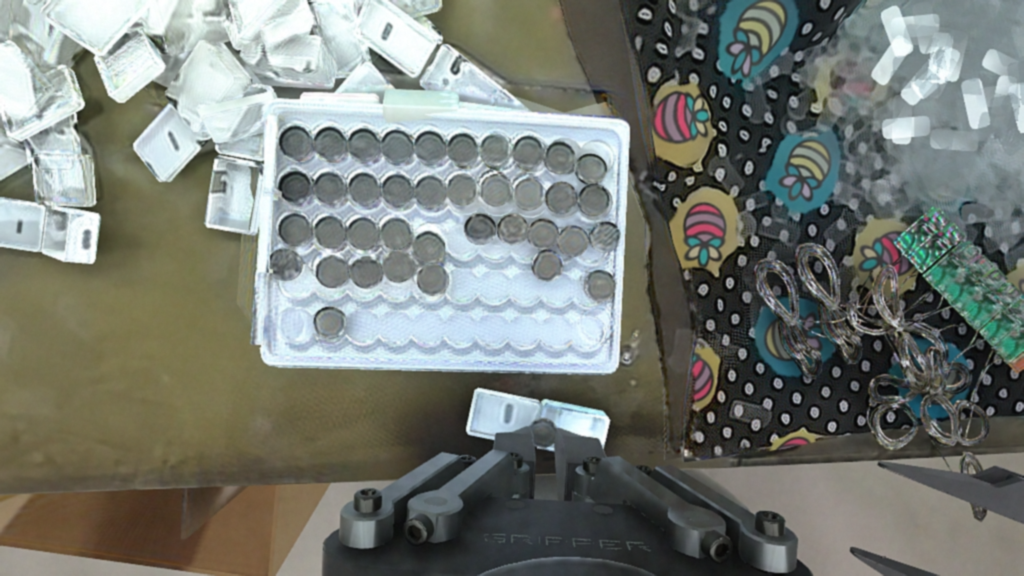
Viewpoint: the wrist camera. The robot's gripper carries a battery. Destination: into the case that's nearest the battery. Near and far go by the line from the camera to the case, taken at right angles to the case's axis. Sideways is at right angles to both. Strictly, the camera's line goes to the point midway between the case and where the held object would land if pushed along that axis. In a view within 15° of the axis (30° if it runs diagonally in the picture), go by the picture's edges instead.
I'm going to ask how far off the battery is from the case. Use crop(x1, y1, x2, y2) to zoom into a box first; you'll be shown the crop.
crop(430, 310, 670, 550)
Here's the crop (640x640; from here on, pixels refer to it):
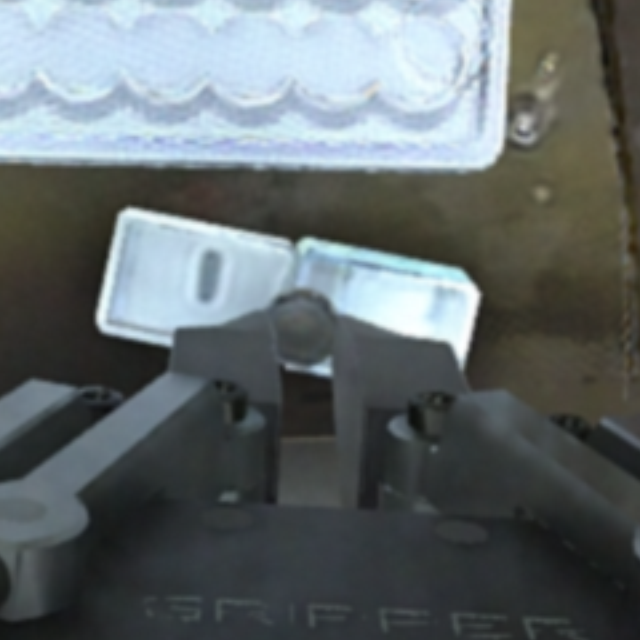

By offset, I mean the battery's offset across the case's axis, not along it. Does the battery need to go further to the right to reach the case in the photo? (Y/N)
Y

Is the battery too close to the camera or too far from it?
Too close

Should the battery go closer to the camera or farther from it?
Farther

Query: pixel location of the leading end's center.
(299, 323)

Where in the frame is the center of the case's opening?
(380, 326)

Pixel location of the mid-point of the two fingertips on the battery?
(298, 330)

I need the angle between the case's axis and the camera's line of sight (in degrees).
19°

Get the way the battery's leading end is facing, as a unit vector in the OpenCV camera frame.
[0.02, -0.08, 1.00]

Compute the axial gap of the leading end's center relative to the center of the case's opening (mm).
3.5 mm

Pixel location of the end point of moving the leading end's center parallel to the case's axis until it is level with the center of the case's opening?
(297, 316)
